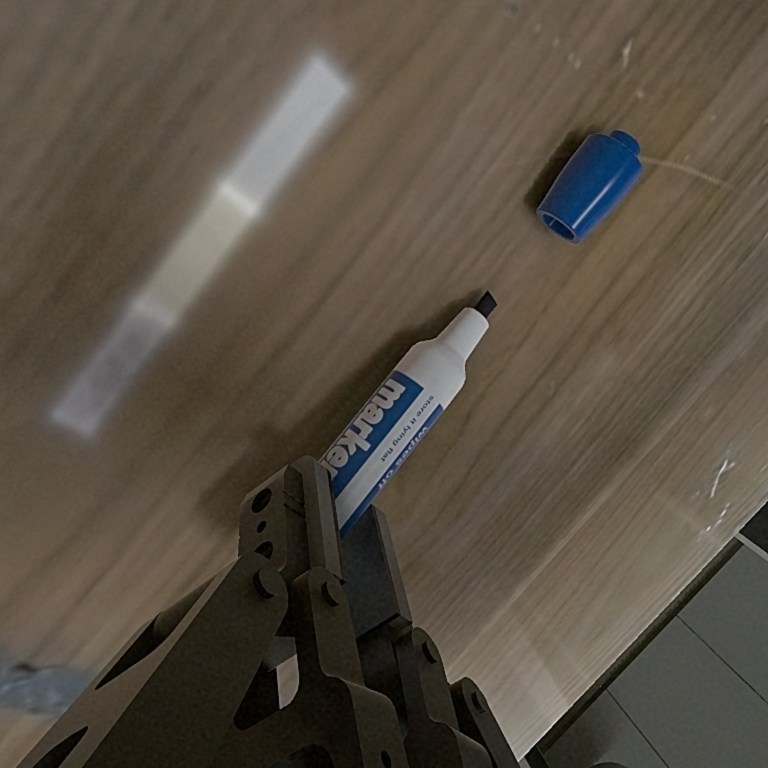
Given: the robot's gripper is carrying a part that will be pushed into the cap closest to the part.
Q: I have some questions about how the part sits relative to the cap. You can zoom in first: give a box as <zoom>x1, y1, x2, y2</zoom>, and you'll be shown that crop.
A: <zoom>360, 170, 630, 440</zoom>
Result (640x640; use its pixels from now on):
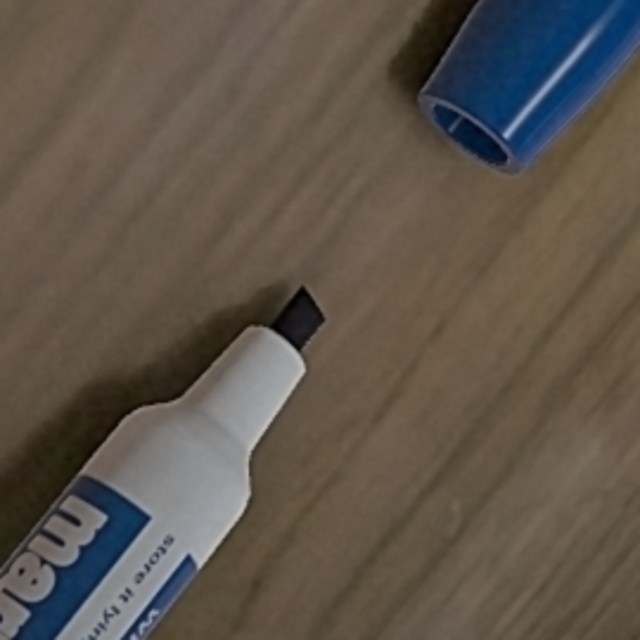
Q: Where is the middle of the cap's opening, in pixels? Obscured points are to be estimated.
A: [469, 135]
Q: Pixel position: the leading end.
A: [313, 291]
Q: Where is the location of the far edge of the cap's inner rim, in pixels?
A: [461, 144]
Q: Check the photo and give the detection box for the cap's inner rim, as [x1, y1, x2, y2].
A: [432, 106, 506, 164]
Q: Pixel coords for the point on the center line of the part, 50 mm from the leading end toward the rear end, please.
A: [58, 609]
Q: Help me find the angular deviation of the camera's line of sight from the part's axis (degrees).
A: 68°
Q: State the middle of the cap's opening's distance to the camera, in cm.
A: 16.9 cm
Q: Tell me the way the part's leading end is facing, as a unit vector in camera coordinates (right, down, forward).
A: [0.62, -0.77, 0.15]
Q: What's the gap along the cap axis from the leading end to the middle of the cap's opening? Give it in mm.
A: 24.6 mm
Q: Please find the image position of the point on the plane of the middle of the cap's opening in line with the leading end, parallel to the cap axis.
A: [444, 125]
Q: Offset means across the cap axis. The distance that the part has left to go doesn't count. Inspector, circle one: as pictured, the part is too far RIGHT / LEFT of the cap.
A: Left
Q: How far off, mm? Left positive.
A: 3.0 mm
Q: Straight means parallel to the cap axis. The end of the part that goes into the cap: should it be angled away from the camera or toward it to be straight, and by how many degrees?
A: Toward the camera, 17°
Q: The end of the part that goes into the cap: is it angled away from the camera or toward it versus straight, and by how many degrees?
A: Away from the camera, 17°
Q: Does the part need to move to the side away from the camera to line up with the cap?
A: No
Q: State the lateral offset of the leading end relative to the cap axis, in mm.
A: 4.4 mm
